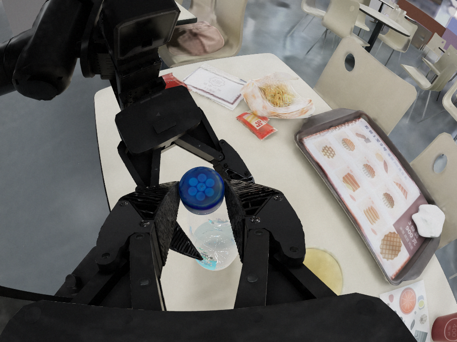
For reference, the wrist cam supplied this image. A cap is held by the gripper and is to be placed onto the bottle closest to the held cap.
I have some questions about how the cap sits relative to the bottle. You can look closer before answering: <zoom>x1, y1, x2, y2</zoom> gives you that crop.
<zoom>120, 150, 240, 270</zoom>
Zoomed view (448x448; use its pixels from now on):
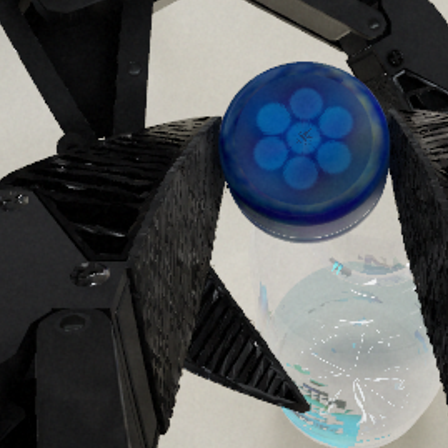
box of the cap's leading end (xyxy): [226, 88, 387, 244]
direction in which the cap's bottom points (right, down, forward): [-0.07, 0.38, 0.92]
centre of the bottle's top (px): (379,188)
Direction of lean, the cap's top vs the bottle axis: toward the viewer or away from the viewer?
toward
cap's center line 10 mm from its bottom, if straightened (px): (305,140)
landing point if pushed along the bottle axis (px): (307,187)
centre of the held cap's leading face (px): (306,164)
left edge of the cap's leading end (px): (226,160)
